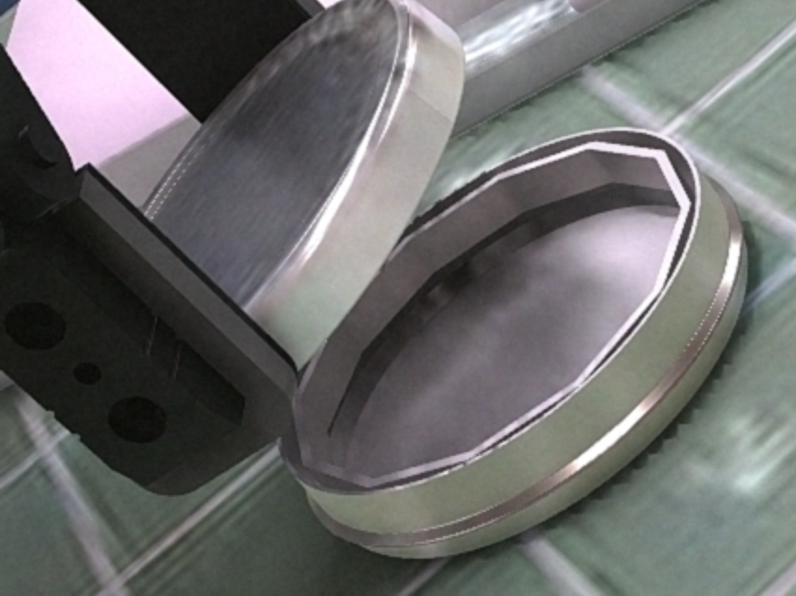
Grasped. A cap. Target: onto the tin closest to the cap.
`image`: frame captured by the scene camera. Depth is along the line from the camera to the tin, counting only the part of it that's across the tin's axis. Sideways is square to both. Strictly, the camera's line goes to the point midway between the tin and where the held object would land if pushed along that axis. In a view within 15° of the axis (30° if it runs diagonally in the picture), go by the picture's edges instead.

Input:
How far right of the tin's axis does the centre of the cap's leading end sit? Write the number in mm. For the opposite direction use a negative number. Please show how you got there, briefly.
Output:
Leading end at [287, 242], tin at [483, 303]
Gap along the axis ≈ 21.1 mm
Pushed straight on, it lands at [384, 359]
Its miss has a component of 112.4 px left
Scale that way ≈ 7.93 px/mm
Offset = 112.4 / 7.93 = 14.2 mm
Answer: -14.2

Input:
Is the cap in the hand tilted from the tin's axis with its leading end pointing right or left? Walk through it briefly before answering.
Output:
Leading end at [287, 242]
10 mm back along its center line: [224, 197]
If it were straight, that would be at [240, 185]
The difference has a component of 19.5 px left
At about 8.22 px/mm, that's 19.5 / 8.22 = 2.4 mm
Its back end leans asin(2.4 / 10) = 14° that way, so its leading end points right
Answer: Right

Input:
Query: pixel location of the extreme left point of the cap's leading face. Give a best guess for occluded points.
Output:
[121, 454]

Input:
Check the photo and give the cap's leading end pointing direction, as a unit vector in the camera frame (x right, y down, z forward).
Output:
[0.73, 0.57, 0.37]

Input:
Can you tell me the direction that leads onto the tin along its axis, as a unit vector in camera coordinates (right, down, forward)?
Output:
[0.53, 0.72, 0.45]

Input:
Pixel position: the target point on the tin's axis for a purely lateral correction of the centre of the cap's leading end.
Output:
[388, 183]
